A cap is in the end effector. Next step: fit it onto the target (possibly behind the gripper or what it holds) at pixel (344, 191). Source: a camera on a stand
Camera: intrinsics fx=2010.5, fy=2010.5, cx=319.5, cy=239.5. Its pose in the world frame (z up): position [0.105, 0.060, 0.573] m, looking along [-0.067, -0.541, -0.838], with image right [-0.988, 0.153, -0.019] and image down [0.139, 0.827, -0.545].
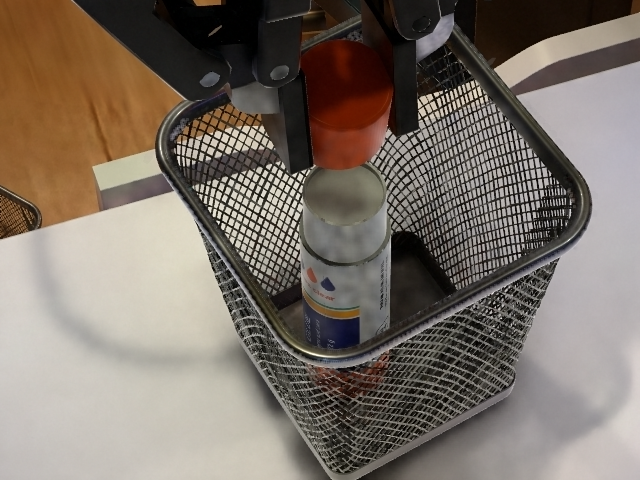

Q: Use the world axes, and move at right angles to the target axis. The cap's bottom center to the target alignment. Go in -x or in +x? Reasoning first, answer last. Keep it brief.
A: Move right ≈ 1.8 mm, along [-0.99, 0.14, 0.00]
Move away from the camera ≈ -5.1 mm, along [-0.14, -0.99, 0.00]
x: 1.8 × -0.99 + -5.1 × -0.14 = -1.1 mm
Answer: -x
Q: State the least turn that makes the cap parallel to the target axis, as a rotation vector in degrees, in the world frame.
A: [11, 2, 0]
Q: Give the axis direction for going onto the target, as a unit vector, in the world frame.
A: [0.00, 0.00, -1.00]
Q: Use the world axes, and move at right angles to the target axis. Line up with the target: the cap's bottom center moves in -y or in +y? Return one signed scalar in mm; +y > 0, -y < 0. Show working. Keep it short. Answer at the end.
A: Move right ≈ 1.8 mm, along [-0.99, 0.14, 0.00]
Move away from the camera ≈ -5.1 mm, along [-0.14, -0.99, 0.00]
y: 1.8 × 0.14 + -5.1 × -0.99 = 5.3 mm
Answer: 5.3
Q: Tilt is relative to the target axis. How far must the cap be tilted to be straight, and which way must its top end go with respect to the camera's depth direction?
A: 11 degrees, top end away from the camera
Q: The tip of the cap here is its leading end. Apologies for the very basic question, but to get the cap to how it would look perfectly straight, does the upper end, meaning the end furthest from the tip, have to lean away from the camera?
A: Yes
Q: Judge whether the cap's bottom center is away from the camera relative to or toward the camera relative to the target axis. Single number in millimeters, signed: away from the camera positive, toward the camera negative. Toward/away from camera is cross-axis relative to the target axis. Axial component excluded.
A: 5.1
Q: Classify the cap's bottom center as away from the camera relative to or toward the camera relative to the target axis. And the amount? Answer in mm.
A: 5.1 mm away
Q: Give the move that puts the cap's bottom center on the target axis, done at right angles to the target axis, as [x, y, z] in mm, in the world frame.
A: [-1.1, 5.3, 0.0]
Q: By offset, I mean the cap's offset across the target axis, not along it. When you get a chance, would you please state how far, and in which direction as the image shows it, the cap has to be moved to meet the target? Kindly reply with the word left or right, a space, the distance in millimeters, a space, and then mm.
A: right 1.8 mm
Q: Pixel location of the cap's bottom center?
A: (336,124)
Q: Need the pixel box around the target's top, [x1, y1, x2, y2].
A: [302, 156, 386, 226]
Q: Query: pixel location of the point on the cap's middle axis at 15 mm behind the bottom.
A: (340,100)
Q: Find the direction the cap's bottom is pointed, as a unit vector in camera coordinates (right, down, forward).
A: [-0.05, 0.38, 0.92]
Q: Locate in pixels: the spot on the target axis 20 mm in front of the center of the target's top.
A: (343,149)
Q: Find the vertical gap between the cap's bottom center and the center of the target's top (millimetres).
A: 24.8
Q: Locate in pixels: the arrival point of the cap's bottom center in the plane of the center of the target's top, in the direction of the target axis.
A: (337,176)
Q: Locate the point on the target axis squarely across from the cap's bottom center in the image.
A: (343,139)
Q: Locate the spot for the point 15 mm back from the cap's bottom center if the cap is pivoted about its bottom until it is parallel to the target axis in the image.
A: (336,91)
